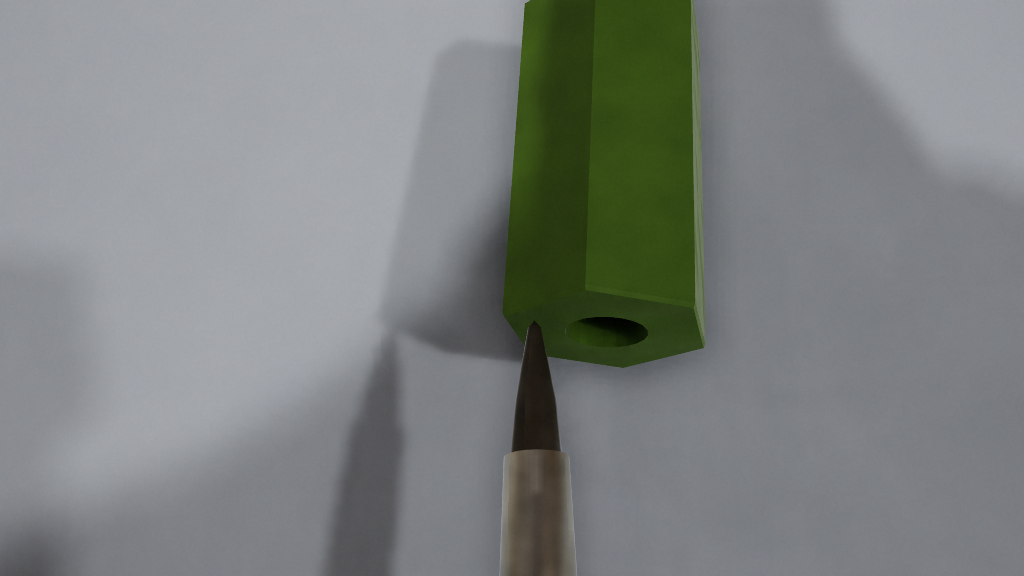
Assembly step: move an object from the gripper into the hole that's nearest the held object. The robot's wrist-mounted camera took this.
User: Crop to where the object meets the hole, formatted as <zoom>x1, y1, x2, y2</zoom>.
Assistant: <zoom>350, 186, 740, 576</zoom>
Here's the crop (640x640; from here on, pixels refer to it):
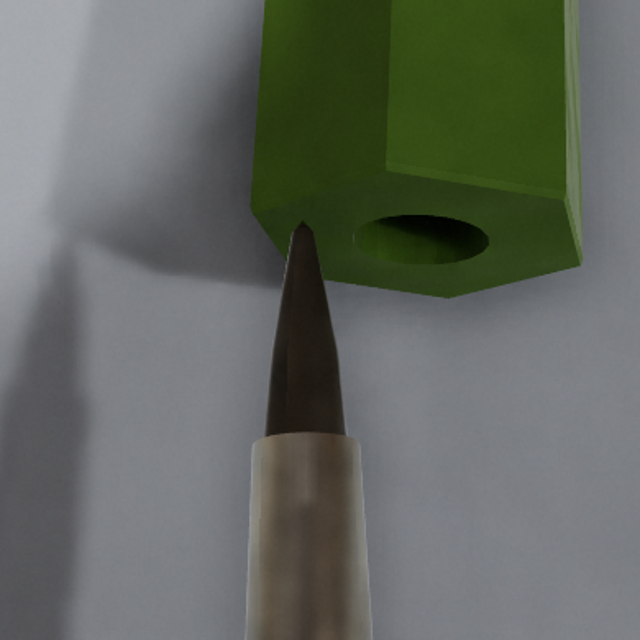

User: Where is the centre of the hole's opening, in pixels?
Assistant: (420, 240)

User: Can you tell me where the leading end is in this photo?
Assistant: (302, 220)

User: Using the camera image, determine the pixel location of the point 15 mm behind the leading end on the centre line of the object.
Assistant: (305, 419)

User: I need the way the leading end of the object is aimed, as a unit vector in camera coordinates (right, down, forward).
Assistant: [0.00, -0.92, 0.39]

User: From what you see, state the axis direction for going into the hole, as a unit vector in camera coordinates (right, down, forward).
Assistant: [0.06, -0.91, 0.40]

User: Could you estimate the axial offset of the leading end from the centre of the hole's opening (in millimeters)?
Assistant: 1.2

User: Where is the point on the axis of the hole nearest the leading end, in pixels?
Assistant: (420, 255)

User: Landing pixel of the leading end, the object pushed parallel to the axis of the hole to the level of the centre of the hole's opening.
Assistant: (303, 205)

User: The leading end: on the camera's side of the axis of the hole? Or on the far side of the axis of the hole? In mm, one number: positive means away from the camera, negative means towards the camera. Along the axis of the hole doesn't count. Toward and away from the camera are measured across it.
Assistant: -6.1

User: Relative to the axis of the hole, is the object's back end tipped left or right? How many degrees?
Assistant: 4° right

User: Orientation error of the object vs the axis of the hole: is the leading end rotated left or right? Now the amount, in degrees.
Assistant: 4° left

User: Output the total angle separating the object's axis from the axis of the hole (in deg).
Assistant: 4
